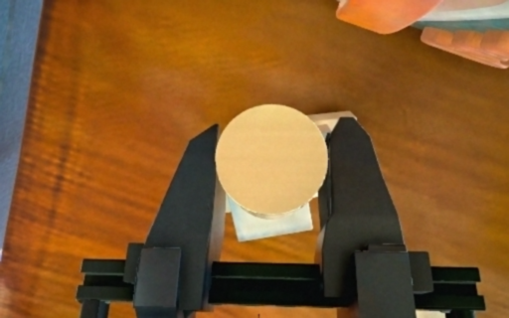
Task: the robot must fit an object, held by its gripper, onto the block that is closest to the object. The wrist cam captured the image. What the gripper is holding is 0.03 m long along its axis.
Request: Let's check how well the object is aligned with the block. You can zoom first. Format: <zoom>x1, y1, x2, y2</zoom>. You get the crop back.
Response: <zoom>60, 10, 360, 310</zoom>
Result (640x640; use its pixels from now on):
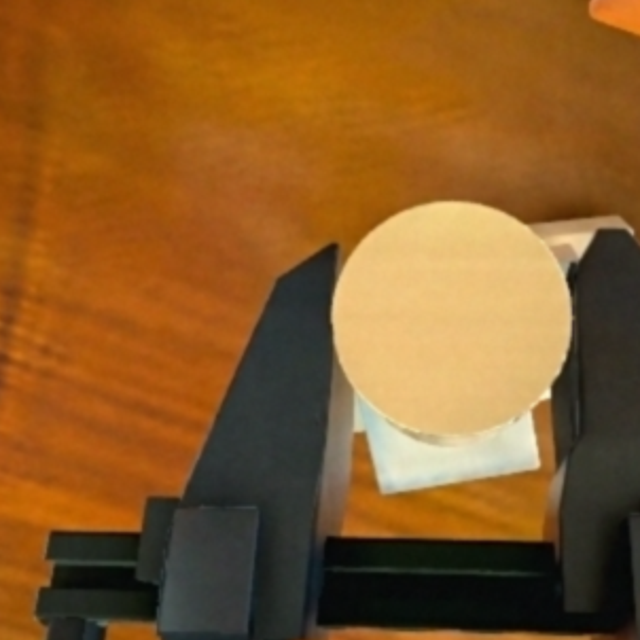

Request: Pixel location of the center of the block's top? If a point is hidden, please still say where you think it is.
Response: (445, 413)

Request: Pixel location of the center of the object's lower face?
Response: (451, 351)

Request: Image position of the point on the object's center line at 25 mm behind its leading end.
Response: (451, 322)

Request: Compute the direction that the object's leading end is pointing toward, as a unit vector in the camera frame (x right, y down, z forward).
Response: [0.04, 0.19, 0.98]

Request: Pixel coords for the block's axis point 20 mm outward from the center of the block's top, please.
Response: (447, 465)

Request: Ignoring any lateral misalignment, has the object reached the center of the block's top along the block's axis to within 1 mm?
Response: No

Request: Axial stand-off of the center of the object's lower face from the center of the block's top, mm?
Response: 17.6 mm

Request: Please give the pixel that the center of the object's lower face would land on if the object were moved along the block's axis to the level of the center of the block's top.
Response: (449, 316)

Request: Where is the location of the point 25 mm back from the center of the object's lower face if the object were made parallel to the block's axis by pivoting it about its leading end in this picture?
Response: (454, 420)

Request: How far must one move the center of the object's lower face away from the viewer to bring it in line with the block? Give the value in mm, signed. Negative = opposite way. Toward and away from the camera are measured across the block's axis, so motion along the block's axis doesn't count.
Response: +18.6

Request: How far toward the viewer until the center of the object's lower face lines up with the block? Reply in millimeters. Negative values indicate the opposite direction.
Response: -18.6

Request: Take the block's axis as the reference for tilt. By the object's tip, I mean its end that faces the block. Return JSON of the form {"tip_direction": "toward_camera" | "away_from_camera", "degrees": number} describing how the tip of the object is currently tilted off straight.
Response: {"tip_direction": "away_from_camera", "degrees": 29}

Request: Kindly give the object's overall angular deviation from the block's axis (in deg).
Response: 29 deg
